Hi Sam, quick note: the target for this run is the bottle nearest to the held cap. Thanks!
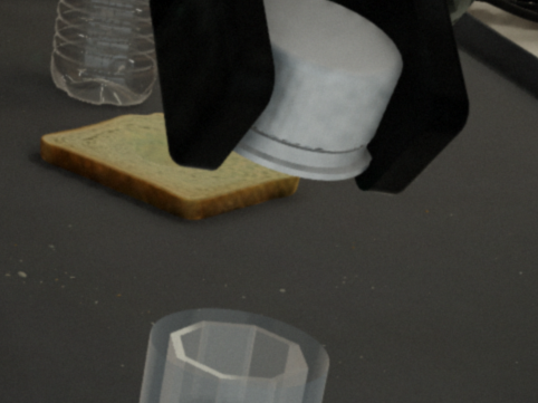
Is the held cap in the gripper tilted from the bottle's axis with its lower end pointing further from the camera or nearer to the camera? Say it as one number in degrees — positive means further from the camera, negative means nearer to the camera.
9
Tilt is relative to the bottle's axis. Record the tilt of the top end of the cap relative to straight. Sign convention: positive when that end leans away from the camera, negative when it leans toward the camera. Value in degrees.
-9°
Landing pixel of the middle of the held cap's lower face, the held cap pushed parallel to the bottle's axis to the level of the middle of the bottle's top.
(239, 351)
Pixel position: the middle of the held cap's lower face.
(279, 129)
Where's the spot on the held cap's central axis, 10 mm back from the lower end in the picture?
(303, 69)
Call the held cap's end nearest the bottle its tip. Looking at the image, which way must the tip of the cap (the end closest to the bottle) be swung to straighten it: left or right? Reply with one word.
right
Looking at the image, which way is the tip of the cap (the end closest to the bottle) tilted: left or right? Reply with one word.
left
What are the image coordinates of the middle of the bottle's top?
(239, 350)
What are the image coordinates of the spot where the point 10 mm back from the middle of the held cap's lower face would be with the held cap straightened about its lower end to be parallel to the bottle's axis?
(291, 62)
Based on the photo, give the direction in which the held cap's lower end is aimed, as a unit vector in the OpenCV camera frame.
[-0.29, 0.80, 0.52]
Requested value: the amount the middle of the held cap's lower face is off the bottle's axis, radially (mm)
0.2
